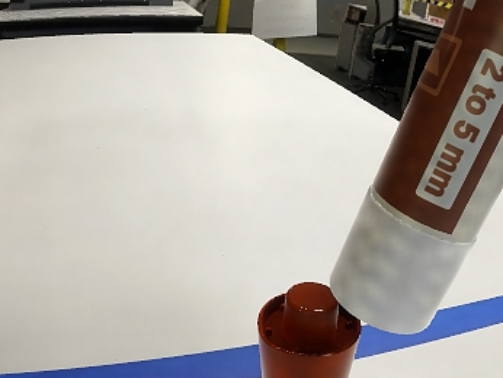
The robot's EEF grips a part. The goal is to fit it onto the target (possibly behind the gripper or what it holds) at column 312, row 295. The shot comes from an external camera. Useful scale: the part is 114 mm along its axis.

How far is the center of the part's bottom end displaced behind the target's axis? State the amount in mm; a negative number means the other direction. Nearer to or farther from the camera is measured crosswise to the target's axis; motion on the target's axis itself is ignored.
-2.6
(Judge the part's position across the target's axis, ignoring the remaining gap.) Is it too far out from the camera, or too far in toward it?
Too far in toward the camera, 2.6 mm.
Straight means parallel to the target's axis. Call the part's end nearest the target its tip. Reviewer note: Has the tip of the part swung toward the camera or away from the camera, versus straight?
The tip has swung 4° toward the camera.
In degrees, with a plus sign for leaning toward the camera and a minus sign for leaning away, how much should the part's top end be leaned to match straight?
+4°
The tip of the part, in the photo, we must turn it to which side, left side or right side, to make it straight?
right
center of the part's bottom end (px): (380, 298)
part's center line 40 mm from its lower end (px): (494, 64)
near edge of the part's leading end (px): (380, 330)
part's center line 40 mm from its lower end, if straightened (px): (429, 44)
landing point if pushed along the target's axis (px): (376, 315)
